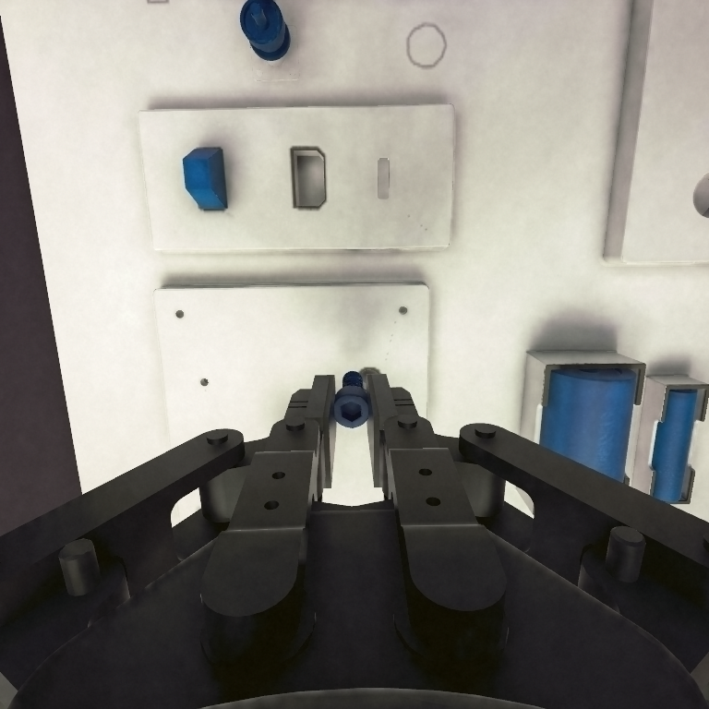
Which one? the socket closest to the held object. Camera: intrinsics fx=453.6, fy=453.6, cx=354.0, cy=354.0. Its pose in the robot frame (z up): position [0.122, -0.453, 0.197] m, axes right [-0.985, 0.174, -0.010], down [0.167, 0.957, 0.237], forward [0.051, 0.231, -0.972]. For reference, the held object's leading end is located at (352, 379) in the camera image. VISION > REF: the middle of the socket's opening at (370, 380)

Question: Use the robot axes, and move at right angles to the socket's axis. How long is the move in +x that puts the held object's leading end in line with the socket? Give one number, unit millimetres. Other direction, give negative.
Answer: -6.3

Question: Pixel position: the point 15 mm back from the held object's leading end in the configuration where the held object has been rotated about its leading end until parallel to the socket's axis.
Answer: (352, 392)

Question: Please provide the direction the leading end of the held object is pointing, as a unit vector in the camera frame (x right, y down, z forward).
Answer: [0.01, -0.32, 0.95]

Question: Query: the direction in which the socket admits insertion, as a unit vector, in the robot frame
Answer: [0.00, 0.00, -1.00]

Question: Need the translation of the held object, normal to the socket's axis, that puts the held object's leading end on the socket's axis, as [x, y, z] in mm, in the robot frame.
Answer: [-6.3, 5.0, 0.0]

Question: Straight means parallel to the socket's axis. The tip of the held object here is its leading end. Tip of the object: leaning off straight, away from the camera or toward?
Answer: Toward

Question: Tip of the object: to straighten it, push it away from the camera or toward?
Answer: Away

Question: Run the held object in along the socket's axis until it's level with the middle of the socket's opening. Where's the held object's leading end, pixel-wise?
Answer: (353, 371)

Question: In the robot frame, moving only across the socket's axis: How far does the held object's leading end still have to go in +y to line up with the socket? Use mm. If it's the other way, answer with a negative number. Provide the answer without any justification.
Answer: 5.0

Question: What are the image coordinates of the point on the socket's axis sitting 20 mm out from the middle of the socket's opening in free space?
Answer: (371, 396)

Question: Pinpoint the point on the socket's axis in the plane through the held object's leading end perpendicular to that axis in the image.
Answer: (370, 389)

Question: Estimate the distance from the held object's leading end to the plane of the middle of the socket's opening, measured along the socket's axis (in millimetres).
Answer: 11.4

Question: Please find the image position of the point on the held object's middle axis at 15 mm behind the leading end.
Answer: (352, 395)

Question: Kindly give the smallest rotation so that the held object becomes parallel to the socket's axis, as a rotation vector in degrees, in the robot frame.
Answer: [5, -1, 0]

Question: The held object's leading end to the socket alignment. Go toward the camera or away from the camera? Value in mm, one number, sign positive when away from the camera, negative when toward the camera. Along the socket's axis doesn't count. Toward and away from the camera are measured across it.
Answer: 4.0

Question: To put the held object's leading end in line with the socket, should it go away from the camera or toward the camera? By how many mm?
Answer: 4.0 mm away
